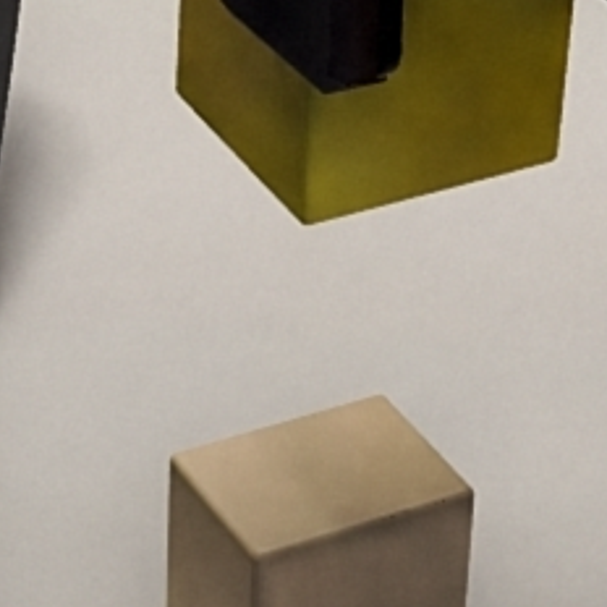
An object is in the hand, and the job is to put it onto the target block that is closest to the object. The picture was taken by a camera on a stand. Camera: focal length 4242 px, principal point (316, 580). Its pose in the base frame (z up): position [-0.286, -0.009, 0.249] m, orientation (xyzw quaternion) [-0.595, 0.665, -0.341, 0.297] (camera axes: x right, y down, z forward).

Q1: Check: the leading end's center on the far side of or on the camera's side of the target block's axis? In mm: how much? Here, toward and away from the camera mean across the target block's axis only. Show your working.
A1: Leading end at (364, 128), target block at (321, 470)
Gap along the axis ≈ 42.8 mm
Pushed straight on, it lands at (357, 472)
Its miss has a component of 1.7 px towards the camera
Scale that way ≈ 5.28 px/mm
Offset = 1.7 / 5.28 = 0.3 mm
Answer: 0.3 mm to the camera's side
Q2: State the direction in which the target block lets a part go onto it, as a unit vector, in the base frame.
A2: [0.00, 0.00, -1.00]
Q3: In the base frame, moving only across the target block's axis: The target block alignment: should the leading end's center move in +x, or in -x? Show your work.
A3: Move right ≈ -3.9 mm, along [-0.13, -0.99, 0.00]
Move away from the camera ≈ 0.3 mm, along [0.99, -0.13, 0.00]
x: -3.9 × -0.13 + 0.3 × 0.99 = 0.8 mm
Answer: +x
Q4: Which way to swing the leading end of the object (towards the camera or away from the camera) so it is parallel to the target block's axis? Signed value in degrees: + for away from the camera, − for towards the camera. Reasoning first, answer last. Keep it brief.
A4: If it were straight, the object would be seen about 60° from end-on
It's seen about 59° from end-on
Its top leans 60 - 59 = 1° towards the camera, so its leading end points away from the camera
Answer: -1
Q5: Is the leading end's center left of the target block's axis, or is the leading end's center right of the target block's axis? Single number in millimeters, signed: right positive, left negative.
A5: 3.9
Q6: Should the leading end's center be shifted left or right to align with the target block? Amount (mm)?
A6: 3.9 mm left
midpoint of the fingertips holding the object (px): (459, 4)
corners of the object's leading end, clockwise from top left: (170, 94), (422, 33), (562, 163), (303, 231)
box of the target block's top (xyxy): [163, 388, 480, 556]
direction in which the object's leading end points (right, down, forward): [-0.03, 0.80, 0.60]
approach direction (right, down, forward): [-0.01, 0.81, 0.59]
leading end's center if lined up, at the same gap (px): (326, 126)
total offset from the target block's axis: 4.0 mm
